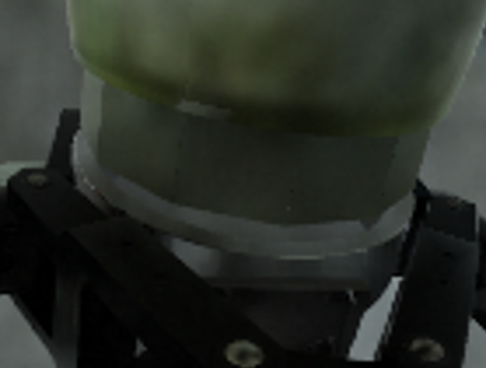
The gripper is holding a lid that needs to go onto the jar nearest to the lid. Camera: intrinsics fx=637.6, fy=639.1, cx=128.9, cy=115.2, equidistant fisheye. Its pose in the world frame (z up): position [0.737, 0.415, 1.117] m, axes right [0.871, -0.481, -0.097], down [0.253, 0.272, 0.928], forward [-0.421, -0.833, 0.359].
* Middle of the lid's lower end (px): (247, 157)
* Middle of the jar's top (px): (249, 141)
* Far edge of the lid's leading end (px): (257, 101)
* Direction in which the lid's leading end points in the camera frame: [0.10, -0.92, -0.37]
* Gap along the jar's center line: 6.2 mm
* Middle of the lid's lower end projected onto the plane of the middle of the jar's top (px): (252, 130)
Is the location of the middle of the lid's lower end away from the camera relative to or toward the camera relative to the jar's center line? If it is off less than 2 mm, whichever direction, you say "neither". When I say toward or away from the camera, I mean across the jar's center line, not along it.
Away
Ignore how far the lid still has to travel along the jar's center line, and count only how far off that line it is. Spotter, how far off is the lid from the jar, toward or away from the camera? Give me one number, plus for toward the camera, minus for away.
-6.3 mm
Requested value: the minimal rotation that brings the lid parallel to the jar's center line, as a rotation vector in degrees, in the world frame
[-1, 0, 0]
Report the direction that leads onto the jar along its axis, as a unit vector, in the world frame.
[0.00, 0.00, -1.00]
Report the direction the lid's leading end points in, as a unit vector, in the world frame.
[0.01, 0.01, -1.00]
